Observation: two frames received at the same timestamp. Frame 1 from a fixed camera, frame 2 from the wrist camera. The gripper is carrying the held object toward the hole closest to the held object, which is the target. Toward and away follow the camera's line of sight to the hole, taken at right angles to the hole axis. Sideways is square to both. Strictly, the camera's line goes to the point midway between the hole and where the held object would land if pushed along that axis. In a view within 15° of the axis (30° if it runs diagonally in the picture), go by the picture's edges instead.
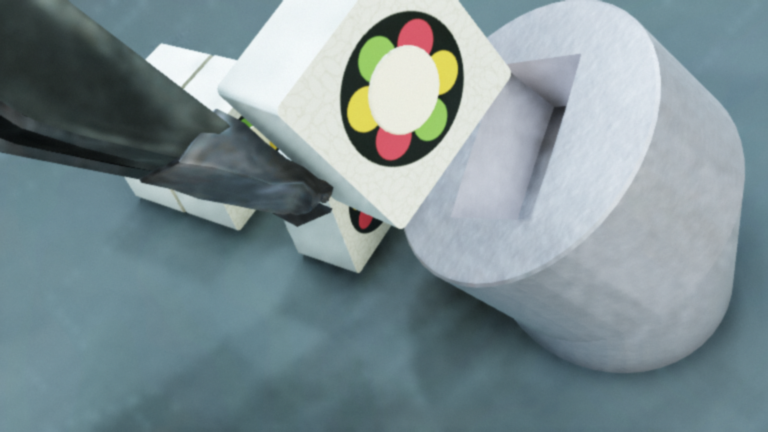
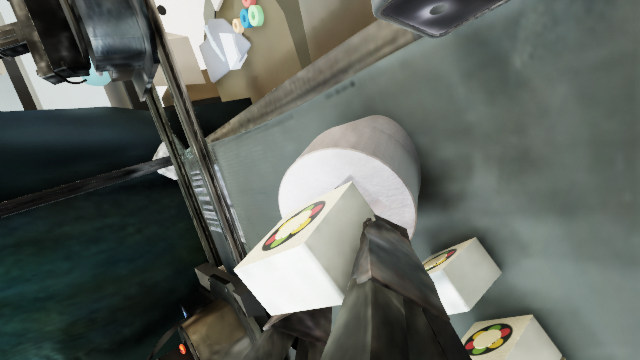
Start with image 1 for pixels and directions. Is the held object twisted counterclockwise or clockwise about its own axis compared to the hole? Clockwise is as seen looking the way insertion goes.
Clockwise
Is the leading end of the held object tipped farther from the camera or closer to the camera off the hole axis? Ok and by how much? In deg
Farther, 1.7°
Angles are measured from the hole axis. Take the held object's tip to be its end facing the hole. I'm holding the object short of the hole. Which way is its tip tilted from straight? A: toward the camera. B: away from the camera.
B
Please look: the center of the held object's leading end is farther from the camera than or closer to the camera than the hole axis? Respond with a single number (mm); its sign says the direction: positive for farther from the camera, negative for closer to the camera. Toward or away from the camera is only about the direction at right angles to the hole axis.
-17.0
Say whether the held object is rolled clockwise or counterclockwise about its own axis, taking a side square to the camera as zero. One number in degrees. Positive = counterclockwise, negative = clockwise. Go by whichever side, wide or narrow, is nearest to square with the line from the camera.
19.0
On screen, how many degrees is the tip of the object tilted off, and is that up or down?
10.7°, down
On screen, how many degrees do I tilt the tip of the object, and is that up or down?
10.7°, up
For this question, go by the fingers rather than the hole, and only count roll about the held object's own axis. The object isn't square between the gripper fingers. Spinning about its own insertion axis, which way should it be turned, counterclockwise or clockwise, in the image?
counterclockwise
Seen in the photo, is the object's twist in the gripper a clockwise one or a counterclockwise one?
It's a clockwise twist.
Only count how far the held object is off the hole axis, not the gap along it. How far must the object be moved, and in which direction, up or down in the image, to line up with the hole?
11.8 mm up
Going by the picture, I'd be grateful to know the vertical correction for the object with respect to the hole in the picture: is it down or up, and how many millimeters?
Up, 11.8 mm
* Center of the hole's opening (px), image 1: (514, 137)
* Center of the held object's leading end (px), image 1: (423, 139)
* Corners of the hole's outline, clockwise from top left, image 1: (500, 64), (583, 53), (531, 220), (449, 217)
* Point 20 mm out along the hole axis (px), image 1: (459, 96)
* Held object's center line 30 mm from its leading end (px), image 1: (332, 41)
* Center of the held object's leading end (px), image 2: (333, 218)
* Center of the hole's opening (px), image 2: (343, 213)
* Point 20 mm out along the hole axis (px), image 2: (333, 236)
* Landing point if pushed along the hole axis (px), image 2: (350, 180)
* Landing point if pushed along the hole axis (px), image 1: (524, 208)
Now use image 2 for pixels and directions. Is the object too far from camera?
No
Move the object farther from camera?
Yes
